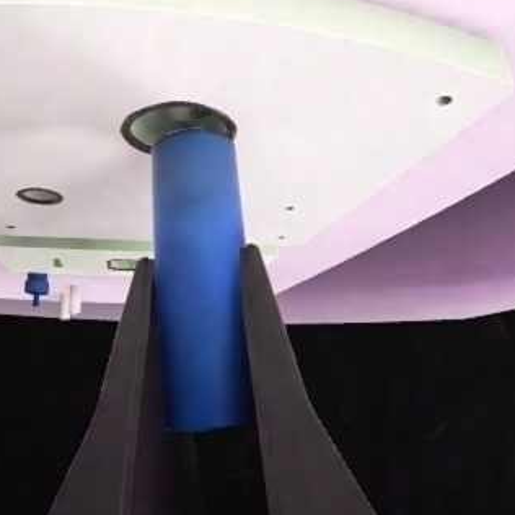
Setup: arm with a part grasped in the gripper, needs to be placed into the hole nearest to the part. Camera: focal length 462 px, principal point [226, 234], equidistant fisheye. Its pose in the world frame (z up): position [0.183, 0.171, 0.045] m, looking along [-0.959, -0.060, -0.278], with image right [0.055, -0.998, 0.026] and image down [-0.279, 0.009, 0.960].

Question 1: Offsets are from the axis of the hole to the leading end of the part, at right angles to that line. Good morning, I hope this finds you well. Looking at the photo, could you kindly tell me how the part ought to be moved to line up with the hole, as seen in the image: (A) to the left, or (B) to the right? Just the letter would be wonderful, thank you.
A

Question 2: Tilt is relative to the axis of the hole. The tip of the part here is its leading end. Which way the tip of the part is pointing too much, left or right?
It points too much to the left.

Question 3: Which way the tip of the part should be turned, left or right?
It should be turned to the right.

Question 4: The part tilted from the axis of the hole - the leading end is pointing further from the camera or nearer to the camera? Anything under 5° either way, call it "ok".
ok

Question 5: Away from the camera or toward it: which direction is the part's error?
Away from the camera.

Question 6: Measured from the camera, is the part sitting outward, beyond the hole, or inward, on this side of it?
Outward

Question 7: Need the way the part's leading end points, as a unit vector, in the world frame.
[-0.07, 0.06, -1.00]

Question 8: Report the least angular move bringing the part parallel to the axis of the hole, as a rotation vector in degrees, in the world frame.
[-3, -4, 0]

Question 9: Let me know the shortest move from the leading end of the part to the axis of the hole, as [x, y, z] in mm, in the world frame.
[1.8, 2.7, 0.0]
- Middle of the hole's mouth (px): [178, 132]
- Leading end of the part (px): [193, 149]
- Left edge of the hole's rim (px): [130, 132]
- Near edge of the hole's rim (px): [178, 107]
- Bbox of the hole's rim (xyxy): [130, 107, 226, 153]
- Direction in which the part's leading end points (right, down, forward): [-0.09, -0.94, 0.34]
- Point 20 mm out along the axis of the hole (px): [177, 234]
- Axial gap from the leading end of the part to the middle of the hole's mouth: 0.27 cm
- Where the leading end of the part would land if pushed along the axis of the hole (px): [193, 137]
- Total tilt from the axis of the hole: 5°
